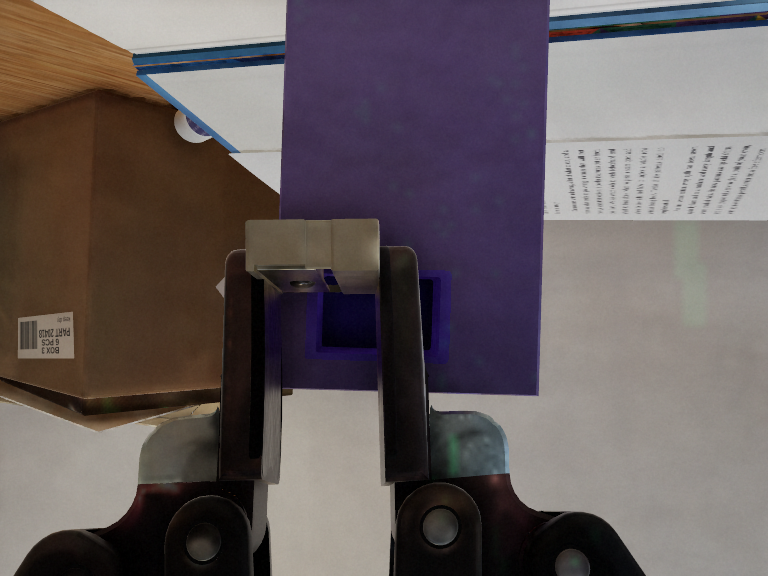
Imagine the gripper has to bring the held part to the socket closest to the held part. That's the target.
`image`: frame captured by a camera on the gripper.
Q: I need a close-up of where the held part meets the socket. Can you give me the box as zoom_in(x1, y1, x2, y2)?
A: zoom_in(70, 70, 490, 490)
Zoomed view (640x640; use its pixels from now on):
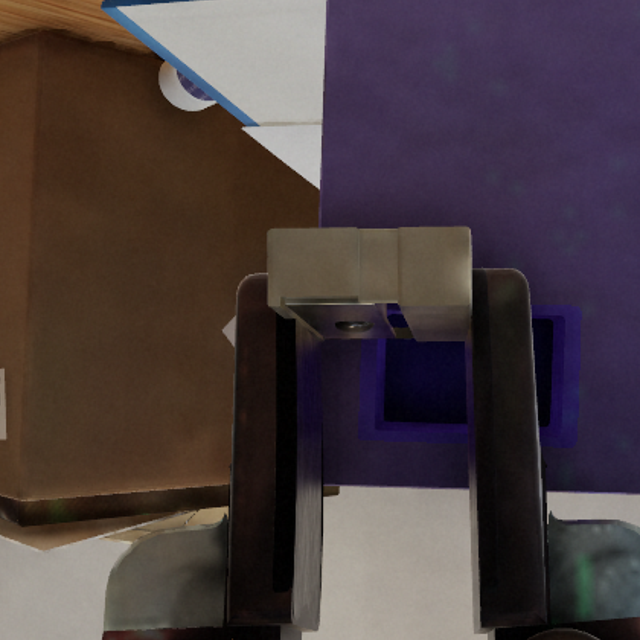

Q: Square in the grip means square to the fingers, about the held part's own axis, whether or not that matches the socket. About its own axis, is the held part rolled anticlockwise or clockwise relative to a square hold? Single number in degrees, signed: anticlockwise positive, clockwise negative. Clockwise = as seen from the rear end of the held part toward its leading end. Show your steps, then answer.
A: Across its leading end, its midline runs from [392, 253] to [393, 341]
Square in the fingers, that would run from [391, 253] to [394, 341]
So it's rolled about 1° clockwise
=> -1

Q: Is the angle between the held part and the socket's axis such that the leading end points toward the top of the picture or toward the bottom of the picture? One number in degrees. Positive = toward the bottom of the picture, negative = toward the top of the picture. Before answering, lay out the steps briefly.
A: Leading end at [393, 297]
20 mm back along its center line: [377, 289]
If it were straight, that would be at [381, 288]
The difference has a component of 1.0 px toward the bottom of the picture
At about 9.45 px/mm, that's 1.0 / 9.45 = 0.1 mm
Its rear end leans asin(0.1 / 20) = 0° that way
=> 0

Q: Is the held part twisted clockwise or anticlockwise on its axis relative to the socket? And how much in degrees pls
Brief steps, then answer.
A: Across its leading end, its midline runs from [392, 253] to [393, 341]
Matched to the socket, that would run from [394, 253] to [391, 341]
So it's rolled about 2° anticlockwise
=> 2 degrees anticlockwise

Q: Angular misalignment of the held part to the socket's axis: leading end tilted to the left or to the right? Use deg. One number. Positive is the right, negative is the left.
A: +1

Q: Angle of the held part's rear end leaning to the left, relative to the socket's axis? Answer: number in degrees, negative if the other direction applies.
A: +1

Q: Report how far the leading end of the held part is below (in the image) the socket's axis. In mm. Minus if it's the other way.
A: -9.7

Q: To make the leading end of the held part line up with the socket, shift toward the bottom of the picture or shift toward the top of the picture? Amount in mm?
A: 9.7 mm down

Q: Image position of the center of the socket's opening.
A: [470, 373]

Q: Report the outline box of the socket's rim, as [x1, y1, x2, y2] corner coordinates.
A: [374, 309, 565, 437]

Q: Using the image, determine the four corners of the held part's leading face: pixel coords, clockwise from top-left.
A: [313, 254], [471, 252], [472, 341], [314, 342]

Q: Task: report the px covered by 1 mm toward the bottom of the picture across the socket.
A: 7.5

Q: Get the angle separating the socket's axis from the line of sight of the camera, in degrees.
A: 2

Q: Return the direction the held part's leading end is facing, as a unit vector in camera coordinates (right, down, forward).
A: [0.00, 0.01, 1.00]

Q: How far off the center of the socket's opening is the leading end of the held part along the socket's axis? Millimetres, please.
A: Unclear when looking along the axis: probably 0 to 13 mm. A look from the side would help.

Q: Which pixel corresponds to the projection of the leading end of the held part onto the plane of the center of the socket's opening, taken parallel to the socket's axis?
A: [397, 300]
